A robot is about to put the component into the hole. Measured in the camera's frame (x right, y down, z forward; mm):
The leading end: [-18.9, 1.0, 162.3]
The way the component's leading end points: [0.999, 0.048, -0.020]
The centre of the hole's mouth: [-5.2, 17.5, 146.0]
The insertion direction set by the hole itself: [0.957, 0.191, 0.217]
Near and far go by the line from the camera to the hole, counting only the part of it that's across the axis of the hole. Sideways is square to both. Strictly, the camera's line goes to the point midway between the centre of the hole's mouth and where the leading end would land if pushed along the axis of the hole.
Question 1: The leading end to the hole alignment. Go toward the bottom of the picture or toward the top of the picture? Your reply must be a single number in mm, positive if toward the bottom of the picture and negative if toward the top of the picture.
14.9
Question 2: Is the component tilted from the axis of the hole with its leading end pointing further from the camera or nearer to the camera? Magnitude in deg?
Nearer, 14 degrees
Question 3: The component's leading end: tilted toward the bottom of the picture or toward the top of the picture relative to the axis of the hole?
Up
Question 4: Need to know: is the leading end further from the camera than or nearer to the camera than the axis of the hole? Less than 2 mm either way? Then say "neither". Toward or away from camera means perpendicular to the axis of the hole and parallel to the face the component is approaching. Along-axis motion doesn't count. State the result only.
Further
